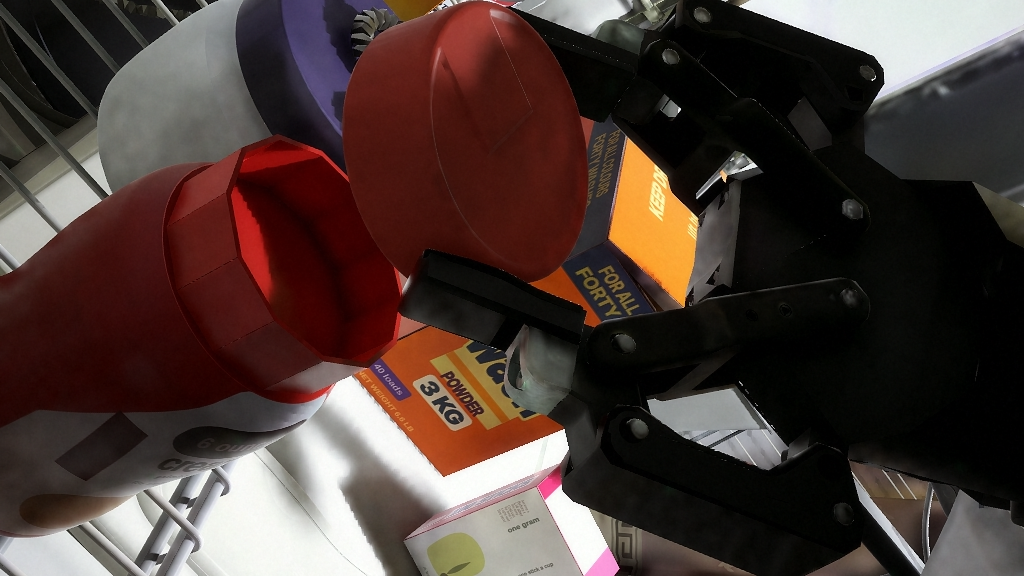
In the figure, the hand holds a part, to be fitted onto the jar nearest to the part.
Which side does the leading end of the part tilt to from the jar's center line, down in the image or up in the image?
Up
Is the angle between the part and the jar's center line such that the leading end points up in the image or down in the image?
Up
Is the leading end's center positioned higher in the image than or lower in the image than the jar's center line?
Higher
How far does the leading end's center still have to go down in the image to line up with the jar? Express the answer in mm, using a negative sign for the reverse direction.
5.2
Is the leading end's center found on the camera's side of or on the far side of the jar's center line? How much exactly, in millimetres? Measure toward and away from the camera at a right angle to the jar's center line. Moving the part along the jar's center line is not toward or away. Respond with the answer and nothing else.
18.5 mm to the far side
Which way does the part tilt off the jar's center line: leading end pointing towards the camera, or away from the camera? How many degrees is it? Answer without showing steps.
12.4 deg away
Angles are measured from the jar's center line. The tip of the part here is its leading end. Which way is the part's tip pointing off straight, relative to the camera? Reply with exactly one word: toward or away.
away
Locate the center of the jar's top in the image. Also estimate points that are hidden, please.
(323, 248)
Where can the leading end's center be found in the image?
(438, 161)
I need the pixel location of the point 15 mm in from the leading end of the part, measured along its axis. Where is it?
(489, 147)
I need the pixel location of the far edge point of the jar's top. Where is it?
(379, 217)
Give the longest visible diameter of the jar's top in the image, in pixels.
252
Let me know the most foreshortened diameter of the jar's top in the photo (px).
139
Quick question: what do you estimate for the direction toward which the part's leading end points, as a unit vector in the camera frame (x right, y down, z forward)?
[-0.80, 0.14, 0.58]
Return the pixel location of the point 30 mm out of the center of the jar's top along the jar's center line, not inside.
(426, 193)
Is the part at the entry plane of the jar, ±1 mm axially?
No
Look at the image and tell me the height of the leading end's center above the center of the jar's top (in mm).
27.0
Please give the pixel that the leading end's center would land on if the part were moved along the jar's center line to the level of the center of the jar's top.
(350, 209)
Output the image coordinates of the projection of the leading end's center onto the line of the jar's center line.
(416, 199)
